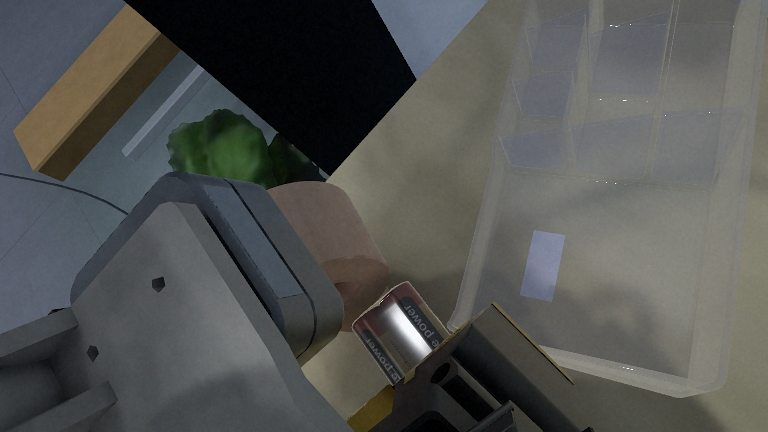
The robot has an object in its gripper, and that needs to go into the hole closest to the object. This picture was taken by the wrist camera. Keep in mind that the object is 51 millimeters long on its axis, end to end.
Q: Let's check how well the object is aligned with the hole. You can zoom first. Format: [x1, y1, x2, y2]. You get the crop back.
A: [210, 102, 540, 432]
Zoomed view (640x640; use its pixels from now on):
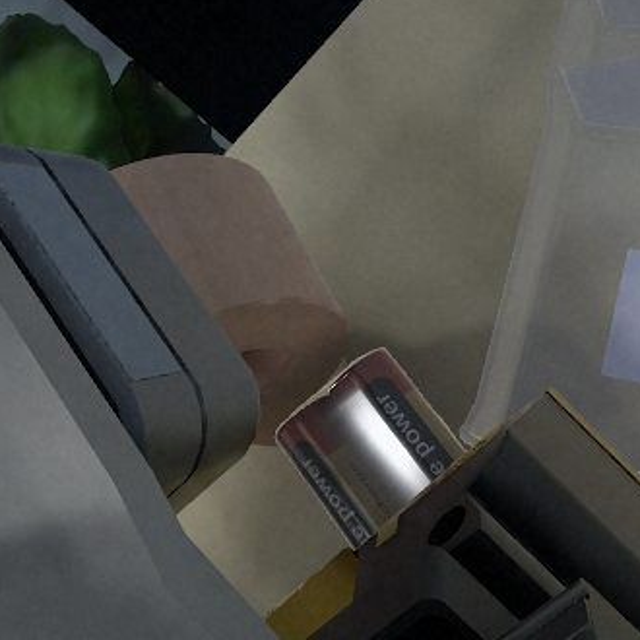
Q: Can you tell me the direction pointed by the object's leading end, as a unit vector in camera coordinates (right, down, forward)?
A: [-0.60, -0.75, 0.29]
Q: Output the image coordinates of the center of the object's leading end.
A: (325, 386)
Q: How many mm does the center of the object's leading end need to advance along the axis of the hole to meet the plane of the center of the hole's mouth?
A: 4.6 mm
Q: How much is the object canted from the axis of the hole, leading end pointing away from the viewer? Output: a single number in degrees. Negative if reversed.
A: -11
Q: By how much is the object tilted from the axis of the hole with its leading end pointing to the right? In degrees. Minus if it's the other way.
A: -9
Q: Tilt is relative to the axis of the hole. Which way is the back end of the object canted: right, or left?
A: It's canted right.
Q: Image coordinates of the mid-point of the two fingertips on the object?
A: (430, 513)
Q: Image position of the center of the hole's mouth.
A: (208, 400)
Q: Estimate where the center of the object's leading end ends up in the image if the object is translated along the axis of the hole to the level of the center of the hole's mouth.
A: (315, 367)
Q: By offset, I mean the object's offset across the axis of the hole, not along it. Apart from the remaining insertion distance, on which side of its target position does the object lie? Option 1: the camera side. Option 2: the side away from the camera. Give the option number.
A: 2
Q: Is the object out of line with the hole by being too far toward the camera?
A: No
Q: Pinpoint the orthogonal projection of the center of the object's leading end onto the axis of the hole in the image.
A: (217, 421)
